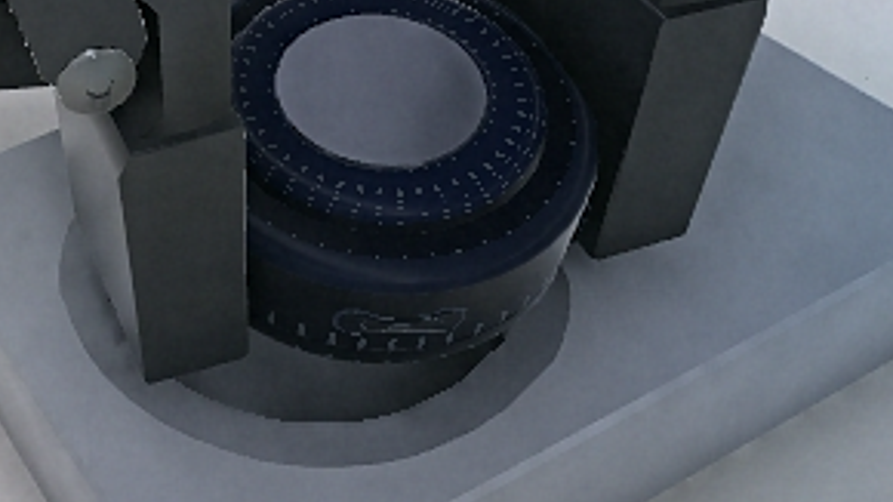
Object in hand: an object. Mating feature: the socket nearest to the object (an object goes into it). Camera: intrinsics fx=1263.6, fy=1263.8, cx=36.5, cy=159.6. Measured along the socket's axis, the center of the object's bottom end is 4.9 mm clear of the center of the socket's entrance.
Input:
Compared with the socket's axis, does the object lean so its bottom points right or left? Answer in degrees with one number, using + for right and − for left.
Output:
-3.6
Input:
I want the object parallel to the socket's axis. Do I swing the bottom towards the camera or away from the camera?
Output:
Towards
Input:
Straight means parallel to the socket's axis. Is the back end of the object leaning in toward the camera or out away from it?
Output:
toward
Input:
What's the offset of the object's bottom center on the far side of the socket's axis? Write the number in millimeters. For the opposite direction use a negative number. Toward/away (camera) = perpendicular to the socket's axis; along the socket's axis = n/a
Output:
2.3
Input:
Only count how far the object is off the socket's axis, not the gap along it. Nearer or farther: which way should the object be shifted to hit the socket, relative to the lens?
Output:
Nearer
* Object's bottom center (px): (355, 186)
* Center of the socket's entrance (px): (302, 250)
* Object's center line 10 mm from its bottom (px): (373, 97)
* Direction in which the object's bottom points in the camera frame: [0.07, 0.63, 0.77]
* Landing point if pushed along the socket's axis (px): (351, 232)
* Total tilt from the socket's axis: 9.1 degrees
